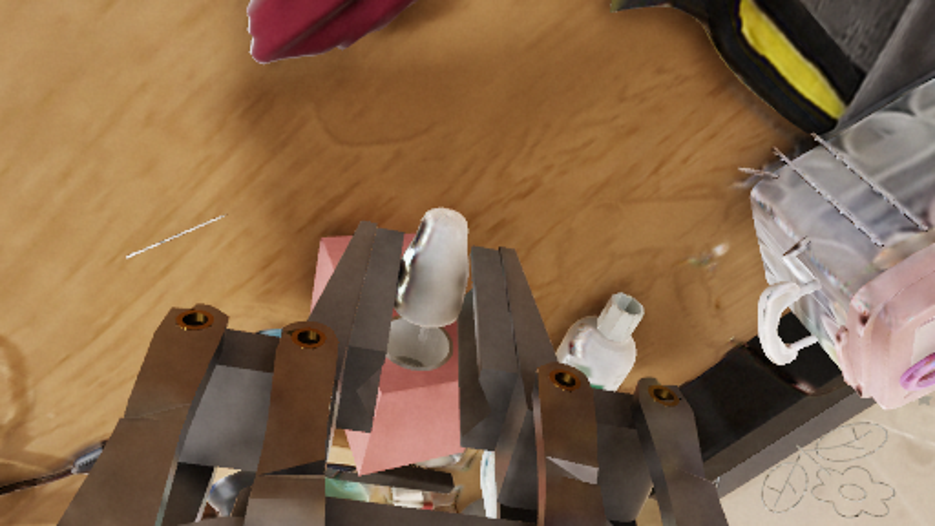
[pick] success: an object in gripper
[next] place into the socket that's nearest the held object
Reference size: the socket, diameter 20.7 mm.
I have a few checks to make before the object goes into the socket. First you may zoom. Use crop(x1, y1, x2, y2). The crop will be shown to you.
crop(220, 120, 500, 400)
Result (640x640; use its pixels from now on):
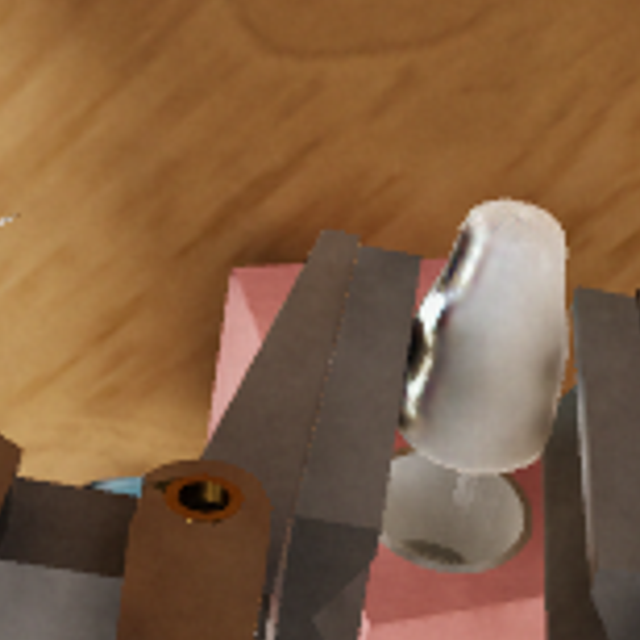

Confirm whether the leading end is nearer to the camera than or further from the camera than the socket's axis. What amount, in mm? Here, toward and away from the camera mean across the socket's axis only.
3.3 mm nearer

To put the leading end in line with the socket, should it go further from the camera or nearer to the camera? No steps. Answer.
Further

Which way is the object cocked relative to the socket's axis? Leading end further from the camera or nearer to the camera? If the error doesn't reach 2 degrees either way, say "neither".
Nearer

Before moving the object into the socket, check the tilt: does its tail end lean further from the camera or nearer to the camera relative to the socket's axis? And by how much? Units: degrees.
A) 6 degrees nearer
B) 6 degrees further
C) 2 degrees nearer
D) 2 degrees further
B

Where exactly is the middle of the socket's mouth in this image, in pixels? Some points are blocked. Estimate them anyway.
(447, 506)

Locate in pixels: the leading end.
(468, 431)

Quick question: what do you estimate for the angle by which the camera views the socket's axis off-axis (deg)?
45

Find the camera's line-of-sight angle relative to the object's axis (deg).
55

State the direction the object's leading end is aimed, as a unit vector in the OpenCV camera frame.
[-0.24, 0.83, 0.50]

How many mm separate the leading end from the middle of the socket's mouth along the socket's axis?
16.5 mm

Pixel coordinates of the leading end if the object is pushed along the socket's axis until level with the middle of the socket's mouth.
(441, 523)
